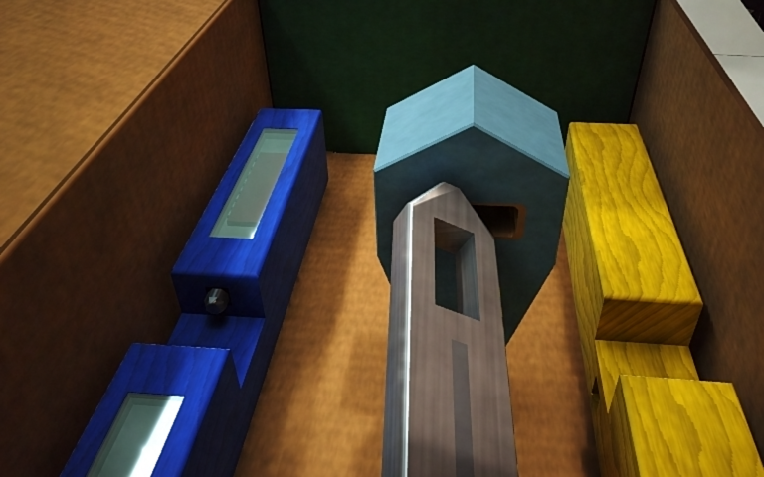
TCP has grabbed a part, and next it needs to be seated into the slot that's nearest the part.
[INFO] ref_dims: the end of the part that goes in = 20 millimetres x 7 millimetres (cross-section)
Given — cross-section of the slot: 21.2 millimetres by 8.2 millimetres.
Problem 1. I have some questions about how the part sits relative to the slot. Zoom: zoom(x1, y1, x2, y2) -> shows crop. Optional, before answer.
zoom(150, 17, 610, 477)
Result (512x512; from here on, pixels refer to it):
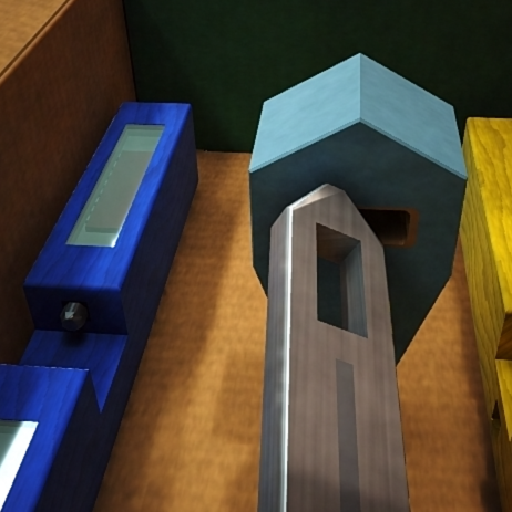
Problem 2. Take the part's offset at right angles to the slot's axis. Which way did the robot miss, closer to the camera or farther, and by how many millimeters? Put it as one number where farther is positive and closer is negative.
-7.6 mm
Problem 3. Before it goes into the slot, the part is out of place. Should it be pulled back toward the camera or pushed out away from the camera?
Pushed out
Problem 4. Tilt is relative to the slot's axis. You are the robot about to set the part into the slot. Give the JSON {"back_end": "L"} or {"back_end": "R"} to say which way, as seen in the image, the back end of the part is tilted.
{"back_end": "R"}
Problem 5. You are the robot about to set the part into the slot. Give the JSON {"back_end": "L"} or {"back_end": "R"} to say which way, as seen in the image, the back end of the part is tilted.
{"back_end": "R"}
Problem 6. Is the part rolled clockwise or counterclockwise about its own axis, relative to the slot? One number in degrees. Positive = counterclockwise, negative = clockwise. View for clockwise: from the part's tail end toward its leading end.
-29
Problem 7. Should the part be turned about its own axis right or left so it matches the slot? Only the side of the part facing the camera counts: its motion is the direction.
left
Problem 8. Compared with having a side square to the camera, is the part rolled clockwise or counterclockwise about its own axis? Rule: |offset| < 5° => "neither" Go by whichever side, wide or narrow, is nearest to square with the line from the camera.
clockwise
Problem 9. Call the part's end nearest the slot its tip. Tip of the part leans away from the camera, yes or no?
No
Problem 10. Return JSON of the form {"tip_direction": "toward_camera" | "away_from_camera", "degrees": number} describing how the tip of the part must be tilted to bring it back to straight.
{"tip_direction": "away_from_camera", "degrees": 8}
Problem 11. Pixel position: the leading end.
[326, 196]
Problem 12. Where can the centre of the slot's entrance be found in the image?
[353, 226]
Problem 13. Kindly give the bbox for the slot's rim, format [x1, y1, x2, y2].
[298, 206, 410, 245]
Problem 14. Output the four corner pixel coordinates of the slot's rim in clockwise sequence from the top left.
[299, 206], [410, 210], [407, 245], [298, 240]
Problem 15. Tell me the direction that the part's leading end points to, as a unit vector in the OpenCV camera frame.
[0.04, -0.71, 0.70]
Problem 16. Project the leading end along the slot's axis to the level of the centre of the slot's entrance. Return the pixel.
[327, 192]
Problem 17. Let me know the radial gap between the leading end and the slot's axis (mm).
9.3
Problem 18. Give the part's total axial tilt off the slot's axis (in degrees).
8
